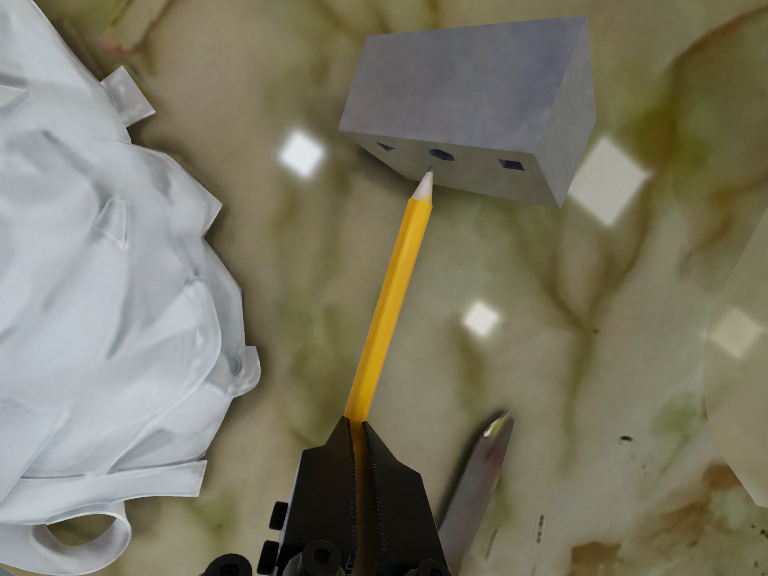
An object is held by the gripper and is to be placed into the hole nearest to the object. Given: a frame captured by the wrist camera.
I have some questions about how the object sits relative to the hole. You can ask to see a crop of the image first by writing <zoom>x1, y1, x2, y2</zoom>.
<zoom>330, 90, 500, 260</zoom>
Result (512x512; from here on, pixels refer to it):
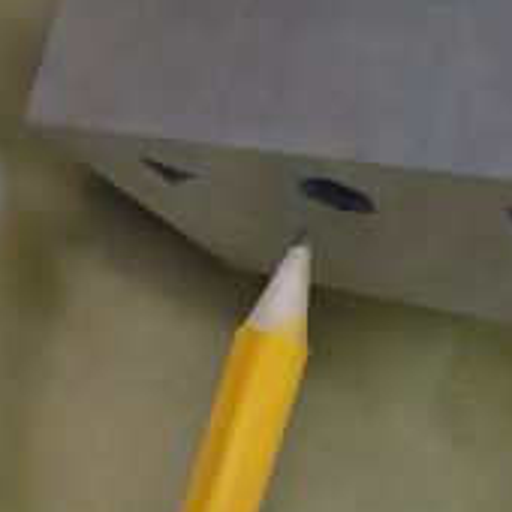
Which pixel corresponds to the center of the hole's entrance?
[335, 195]
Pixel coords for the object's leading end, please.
[307, 230]
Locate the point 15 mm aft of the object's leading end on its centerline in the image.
[263, 373]
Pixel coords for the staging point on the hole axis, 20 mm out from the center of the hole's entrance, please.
[269, 383]
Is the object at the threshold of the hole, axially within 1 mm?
no
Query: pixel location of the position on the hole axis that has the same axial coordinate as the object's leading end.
[321, 236]
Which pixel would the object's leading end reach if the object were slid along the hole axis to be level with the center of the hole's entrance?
[321, 188]
